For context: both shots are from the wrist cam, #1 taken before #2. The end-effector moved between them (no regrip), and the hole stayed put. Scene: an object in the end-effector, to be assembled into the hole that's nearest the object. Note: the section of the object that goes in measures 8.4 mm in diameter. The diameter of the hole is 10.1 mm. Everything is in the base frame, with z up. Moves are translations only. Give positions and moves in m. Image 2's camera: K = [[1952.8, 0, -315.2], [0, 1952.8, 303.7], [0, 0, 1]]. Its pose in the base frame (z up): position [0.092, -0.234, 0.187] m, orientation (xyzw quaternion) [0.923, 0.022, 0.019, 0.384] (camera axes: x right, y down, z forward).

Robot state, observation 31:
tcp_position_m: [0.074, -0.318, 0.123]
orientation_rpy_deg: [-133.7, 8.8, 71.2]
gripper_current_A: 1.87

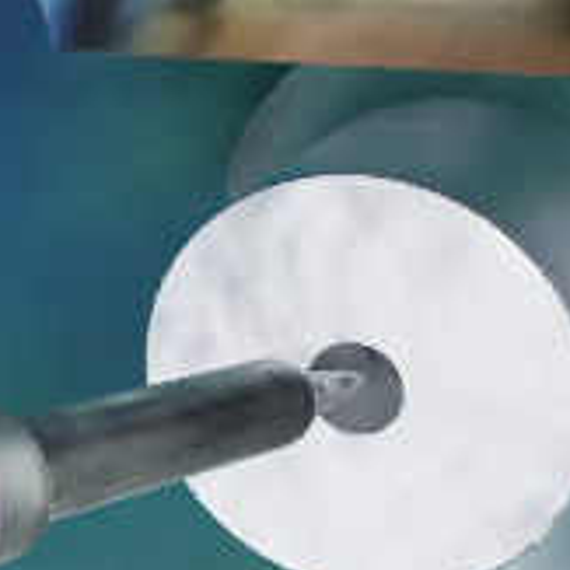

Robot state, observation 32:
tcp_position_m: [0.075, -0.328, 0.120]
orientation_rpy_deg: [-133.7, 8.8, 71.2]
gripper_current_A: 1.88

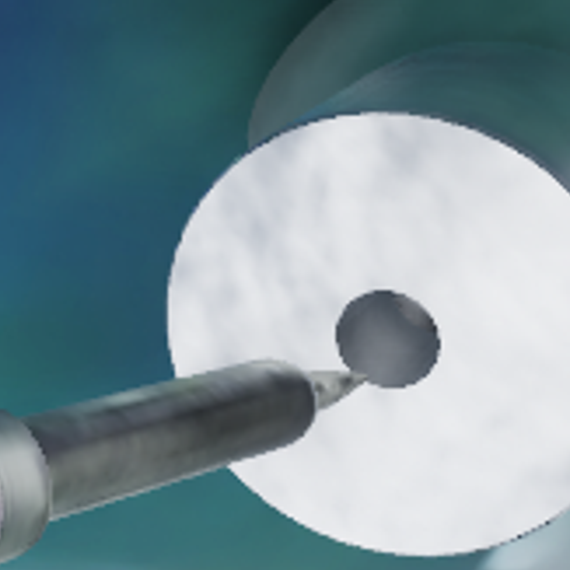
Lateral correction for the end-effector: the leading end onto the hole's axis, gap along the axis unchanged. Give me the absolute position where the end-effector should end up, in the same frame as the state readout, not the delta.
[0.076, -0.324, 0.119]
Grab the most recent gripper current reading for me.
1.88 A
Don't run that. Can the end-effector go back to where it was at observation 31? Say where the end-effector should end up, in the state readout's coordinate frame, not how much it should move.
[0.074, -0.318, 0.123]
